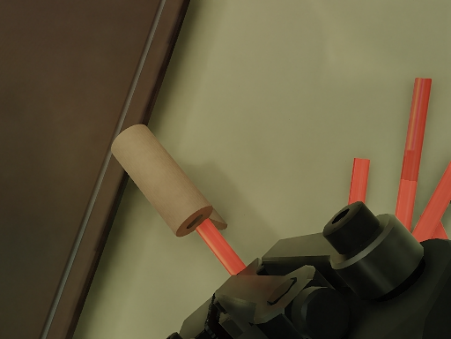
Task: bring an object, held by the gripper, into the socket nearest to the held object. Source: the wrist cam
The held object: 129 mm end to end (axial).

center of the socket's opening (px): (194, 221)
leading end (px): (202, 224)
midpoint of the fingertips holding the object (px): (246, 278)
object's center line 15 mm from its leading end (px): (226, 255)
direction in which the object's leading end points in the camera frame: [-0.60, -0.71, 0.35]
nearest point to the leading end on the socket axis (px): (197, 225)
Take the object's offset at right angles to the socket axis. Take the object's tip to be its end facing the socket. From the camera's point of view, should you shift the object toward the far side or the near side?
The near side
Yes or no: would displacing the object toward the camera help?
Yes
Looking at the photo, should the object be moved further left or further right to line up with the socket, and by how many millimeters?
Further left, 1.5 mm
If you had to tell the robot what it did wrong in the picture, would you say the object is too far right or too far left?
I'd say it's too far right.
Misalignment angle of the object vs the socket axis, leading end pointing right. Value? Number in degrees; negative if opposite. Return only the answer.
+1
